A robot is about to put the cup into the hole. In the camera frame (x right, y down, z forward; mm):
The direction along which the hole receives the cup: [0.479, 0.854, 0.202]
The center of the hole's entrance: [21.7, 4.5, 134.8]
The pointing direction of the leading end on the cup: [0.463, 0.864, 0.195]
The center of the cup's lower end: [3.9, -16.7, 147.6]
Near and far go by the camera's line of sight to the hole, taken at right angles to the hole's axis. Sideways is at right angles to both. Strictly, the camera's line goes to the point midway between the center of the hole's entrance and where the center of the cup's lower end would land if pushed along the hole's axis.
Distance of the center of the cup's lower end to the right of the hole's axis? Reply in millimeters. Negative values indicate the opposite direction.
-7

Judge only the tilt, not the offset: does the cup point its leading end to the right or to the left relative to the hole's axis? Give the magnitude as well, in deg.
1.0° left

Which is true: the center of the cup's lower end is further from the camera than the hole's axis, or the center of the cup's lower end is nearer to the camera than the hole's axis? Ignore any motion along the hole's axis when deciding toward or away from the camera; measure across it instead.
Further

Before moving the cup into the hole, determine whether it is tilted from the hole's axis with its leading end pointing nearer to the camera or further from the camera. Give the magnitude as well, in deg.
0.5° nearer
